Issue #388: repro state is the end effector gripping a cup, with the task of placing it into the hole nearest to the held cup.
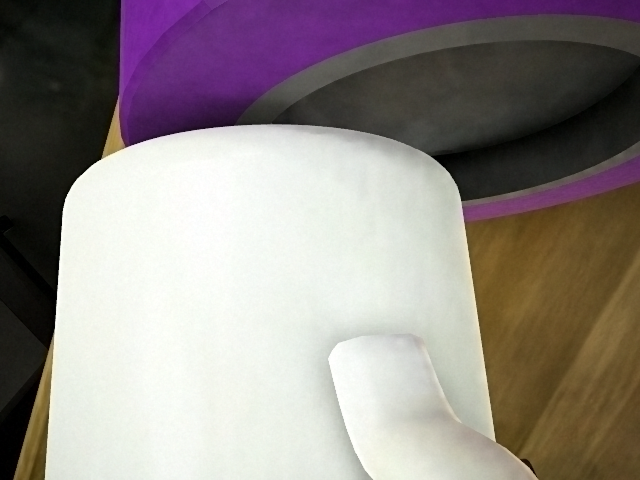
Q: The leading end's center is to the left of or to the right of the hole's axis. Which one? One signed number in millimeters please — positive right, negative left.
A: -33.1

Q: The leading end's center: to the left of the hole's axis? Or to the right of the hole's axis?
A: Left

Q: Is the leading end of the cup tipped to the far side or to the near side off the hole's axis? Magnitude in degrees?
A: 1 deg to the near side

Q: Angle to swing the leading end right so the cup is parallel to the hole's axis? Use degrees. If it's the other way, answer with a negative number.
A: 0

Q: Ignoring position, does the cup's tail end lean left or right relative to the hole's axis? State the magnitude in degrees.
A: 0 deg
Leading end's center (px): (269, 186)
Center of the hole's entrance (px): (452, 150)
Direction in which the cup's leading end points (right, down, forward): [-0.06, -0.98, 0.21]
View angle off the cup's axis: 72 deg
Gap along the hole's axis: 3.1 mm
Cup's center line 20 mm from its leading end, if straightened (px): (275, 295)
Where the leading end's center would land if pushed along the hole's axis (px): (269, 170)
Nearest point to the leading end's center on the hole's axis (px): (454, 166)
